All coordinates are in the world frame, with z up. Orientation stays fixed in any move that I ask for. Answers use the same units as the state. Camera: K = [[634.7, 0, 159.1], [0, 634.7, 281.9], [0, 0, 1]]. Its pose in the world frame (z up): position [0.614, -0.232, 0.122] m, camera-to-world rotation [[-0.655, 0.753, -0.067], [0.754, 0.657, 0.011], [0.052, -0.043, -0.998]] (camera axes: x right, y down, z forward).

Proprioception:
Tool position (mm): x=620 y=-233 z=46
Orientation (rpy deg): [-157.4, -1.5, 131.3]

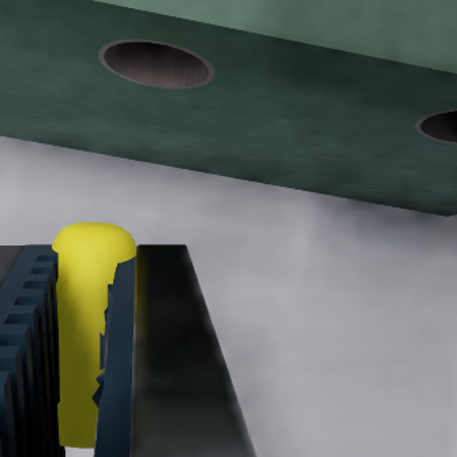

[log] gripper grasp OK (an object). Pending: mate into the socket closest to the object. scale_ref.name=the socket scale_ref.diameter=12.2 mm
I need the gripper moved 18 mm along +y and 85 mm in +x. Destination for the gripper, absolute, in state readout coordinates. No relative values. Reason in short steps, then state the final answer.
Now at x=620 y=-233 z=46
Move by x=85 y=18 z=0
x: 620 + 85 = 705
y: -233 + 18 = -215
z: 46 + 0 = 46
=> x=705 y=-215 z=46
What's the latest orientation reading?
[-157.4, -1.5, 131.3]
